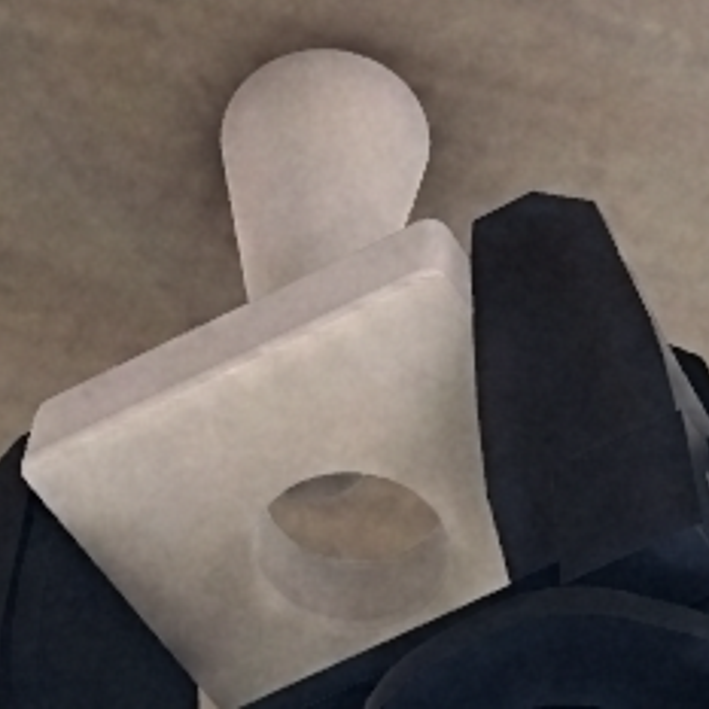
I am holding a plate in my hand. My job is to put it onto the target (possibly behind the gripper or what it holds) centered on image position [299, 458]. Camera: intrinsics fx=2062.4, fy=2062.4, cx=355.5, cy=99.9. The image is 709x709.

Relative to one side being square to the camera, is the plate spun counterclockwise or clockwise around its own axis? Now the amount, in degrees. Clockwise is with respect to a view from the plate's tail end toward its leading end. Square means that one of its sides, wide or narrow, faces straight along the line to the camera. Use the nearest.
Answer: Counterclockwise, 34°
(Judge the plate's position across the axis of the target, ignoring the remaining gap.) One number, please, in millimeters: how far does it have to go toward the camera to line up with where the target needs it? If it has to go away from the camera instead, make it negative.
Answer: +1.6 mm
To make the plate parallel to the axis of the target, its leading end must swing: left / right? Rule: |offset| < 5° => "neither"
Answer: neither
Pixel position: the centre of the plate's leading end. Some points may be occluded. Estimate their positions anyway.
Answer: (360, 482)
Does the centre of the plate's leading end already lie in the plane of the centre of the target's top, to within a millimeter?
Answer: Yes
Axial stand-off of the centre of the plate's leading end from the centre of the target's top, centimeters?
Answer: 0.09 cm
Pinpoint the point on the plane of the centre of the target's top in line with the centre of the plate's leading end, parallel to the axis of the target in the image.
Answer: (360, 476)
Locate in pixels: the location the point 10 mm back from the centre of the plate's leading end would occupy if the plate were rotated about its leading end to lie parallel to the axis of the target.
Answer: (357, 552)
